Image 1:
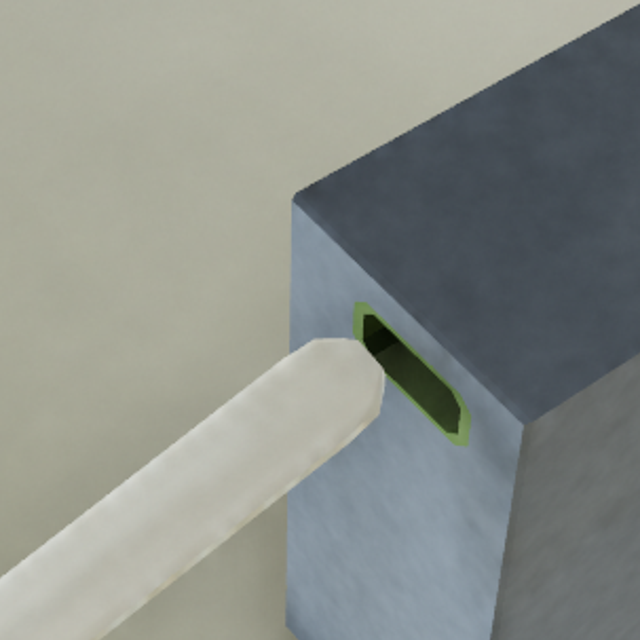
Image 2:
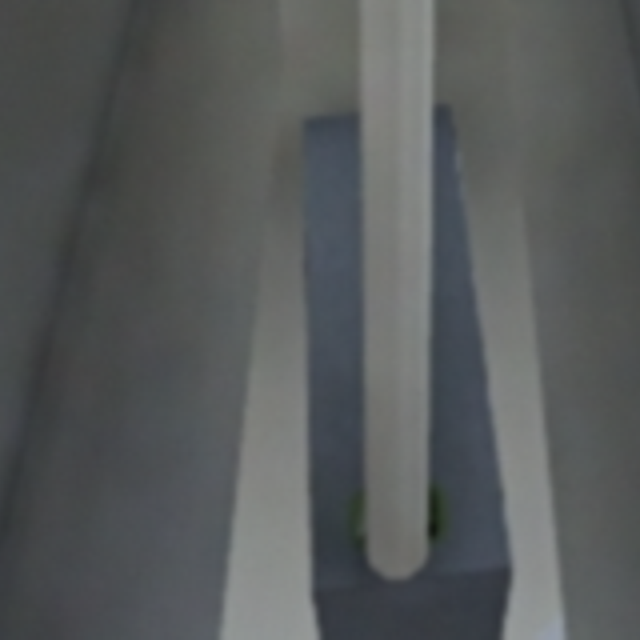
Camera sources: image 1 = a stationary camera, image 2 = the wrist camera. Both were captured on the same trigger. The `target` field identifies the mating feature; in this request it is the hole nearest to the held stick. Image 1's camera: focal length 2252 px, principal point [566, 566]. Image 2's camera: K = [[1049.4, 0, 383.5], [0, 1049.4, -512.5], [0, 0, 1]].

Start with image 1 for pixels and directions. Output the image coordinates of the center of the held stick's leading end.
[371, 357]

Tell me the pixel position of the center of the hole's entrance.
[410, 373]

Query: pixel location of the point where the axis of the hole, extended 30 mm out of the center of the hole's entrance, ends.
[33, 604]

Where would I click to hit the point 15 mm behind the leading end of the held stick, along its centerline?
[185, 502]

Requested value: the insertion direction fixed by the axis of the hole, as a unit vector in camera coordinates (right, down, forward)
[0.74, -0.51, 0.44]

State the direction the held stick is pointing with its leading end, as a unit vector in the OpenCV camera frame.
[0.76, -0.62, 0.16]

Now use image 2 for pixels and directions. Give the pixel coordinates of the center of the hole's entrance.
[398, 515]

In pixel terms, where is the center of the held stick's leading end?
[396, 571]

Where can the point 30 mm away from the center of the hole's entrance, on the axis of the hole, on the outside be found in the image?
[396, 425]

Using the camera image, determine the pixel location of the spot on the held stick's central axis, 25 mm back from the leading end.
[396, 412]

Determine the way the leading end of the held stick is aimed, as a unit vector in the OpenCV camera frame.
[0.00, 0.97, 0.26]

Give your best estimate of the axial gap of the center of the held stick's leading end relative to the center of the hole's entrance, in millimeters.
4.3

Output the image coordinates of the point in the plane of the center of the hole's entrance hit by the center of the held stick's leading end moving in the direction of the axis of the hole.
[396, 582]

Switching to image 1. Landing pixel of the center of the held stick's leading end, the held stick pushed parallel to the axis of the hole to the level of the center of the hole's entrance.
[422, 326]

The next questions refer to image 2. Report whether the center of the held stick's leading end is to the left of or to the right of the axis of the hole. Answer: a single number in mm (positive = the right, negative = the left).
-0.3

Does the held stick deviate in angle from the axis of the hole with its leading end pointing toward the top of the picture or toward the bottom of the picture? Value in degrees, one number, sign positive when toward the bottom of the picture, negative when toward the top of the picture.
17

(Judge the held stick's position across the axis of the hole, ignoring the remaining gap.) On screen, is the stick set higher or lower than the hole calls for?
lower

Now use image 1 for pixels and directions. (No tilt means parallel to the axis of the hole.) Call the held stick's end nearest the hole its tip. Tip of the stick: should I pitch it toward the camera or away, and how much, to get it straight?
Away, 16°
